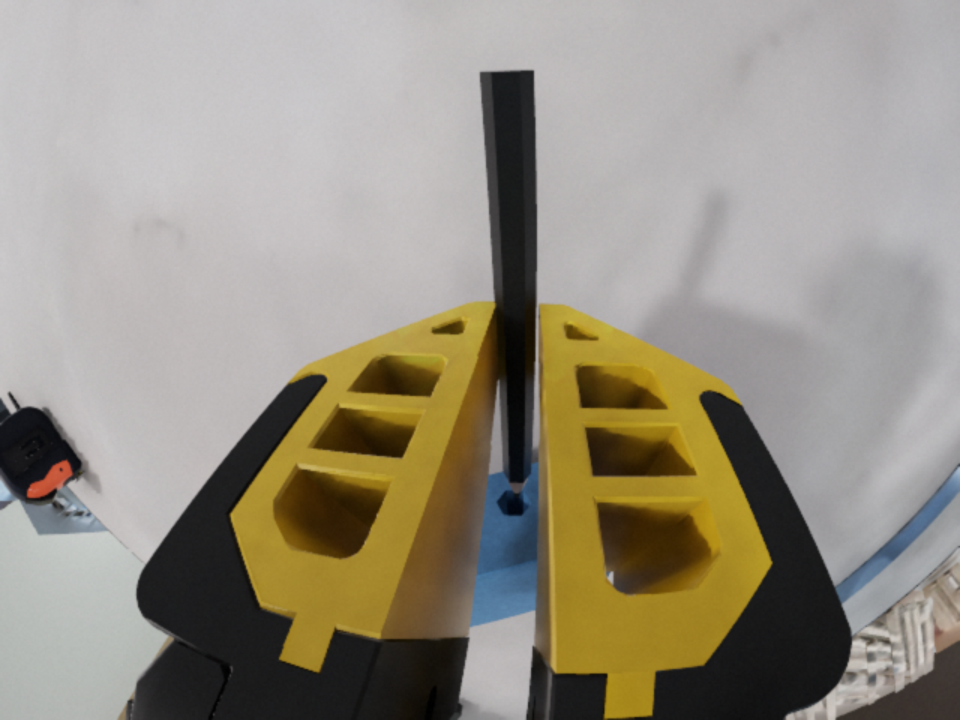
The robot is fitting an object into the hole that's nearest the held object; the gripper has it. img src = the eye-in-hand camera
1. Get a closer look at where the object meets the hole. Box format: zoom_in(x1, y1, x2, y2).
zoom_in(440, 400, 590, 550)
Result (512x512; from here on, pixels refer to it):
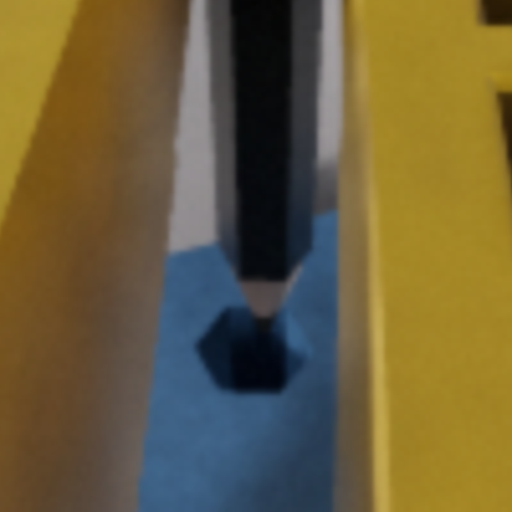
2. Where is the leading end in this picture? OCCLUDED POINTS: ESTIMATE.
(264,329)
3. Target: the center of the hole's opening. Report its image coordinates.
(253,348)
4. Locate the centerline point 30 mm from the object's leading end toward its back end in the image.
(264,110)
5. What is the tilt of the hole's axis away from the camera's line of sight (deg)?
32°
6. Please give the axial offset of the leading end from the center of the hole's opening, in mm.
2.4 mm
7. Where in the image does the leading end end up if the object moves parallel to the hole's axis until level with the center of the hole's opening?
(264,344)
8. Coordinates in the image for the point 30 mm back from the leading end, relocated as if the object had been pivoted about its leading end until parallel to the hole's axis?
(258,96)
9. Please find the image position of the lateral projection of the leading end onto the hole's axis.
(253,333)
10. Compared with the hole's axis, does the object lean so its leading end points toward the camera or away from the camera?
away
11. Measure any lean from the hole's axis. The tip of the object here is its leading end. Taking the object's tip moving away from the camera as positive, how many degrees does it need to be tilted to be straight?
-2°
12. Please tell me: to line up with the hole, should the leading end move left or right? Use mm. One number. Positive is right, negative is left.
-1.0
